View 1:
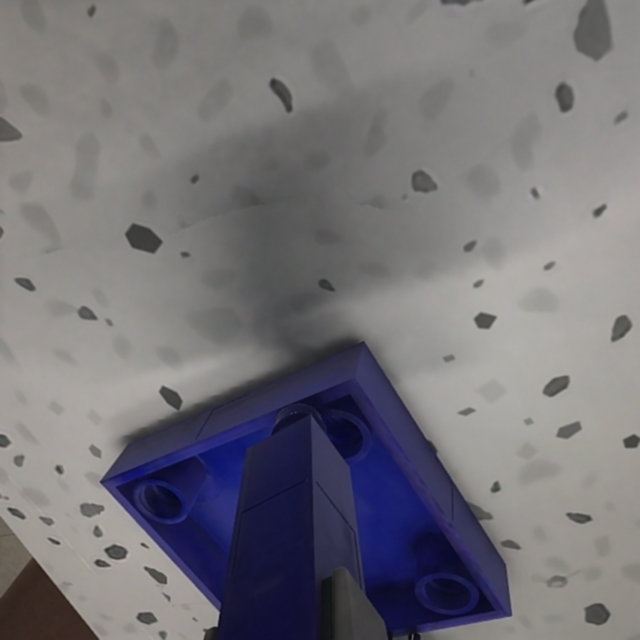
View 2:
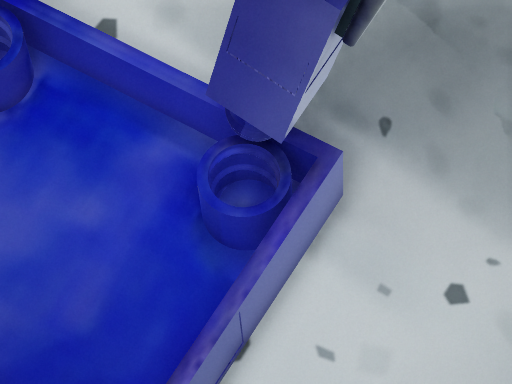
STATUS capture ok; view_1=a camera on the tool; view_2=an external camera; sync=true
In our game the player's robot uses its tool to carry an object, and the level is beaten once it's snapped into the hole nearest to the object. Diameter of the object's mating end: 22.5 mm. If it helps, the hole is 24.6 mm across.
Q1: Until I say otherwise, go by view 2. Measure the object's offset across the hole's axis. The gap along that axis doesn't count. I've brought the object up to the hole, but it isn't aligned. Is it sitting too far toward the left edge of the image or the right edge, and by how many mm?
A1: The right edge, 5.8 mm
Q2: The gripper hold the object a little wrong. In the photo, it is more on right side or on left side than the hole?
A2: Right side
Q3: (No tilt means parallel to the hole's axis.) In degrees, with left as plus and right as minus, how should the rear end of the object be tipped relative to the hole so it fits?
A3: +10°
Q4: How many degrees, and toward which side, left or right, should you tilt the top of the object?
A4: 10 degrees, left
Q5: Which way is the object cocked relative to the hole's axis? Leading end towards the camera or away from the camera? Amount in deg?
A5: Away, 10°
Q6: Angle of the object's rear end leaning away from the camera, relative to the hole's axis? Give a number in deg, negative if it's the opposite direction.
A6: -10
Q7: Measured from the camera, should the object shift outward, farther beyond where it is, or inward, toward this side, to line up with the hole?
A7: Inward
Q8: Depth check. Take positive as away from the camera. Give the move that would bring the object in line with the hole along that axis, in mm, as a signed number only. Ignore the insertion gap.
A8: -19.1
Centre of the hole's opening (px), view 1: (336, 438)
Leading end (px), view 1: (298, 422)
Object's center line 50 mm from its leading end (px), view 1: (297, 500)
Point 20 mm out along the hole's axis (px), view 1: (328, 468)
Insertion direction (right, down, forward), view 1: [0.19, -0.46, 0.87]
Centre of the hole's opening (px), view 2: (243, 175)
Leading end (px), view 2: (255, 114)
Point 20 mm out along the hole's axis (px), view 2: (240, 145)
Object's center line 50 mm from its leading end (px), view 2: (278, 54)
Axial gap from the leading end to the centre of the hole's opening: 7.8 mm
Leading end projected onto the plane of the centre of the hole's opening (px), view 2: (256, 126)
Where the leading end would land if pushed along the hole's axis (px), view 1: (302, 412)
